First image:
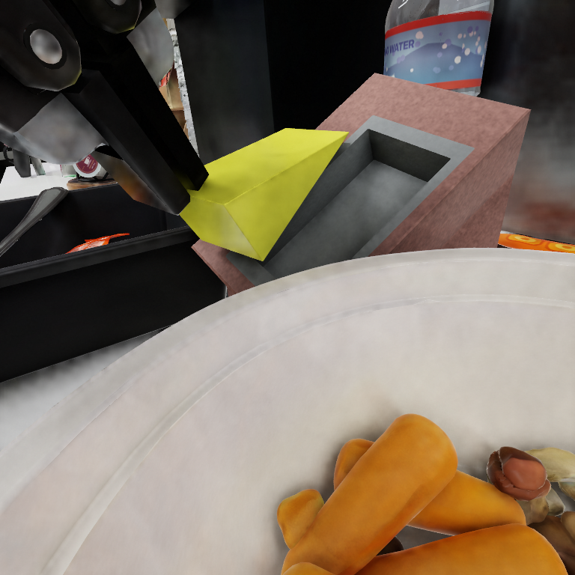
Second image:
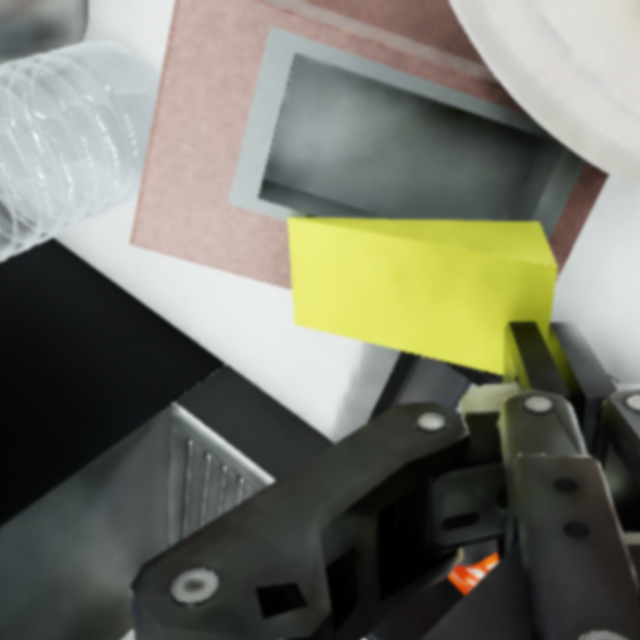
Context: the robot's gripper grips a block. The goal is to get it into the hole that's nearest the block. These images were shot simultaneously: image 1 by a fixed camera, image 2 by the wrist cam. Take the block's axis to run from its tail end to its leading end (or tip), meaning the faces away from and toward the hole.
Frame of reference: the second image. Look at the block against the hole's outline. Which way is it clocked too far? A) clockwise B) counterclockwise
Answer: B

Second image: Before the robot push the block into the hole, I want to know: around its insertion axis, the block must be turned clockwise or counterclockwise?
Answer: Clockwise

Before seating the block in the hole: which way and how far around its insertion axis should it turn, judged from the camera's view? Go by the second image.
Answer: clockwise 18°

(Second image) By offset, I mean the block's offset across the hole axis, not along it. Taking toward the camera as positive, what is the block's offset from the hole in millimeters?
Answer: -24.4 mm

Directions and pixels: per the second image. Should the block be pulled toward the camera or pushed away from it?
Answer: pulled

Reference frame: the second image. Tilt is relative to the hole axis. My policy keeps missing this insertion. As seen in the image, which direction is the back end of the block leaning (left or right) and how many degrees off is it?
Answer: Left, 3 degrees

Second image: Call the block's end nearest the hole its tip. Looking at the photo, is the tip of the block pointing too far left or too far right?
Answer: It's pointing too far right.

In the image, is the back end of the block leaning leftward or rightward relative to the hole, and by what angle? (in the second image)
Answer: Leftward, 3°
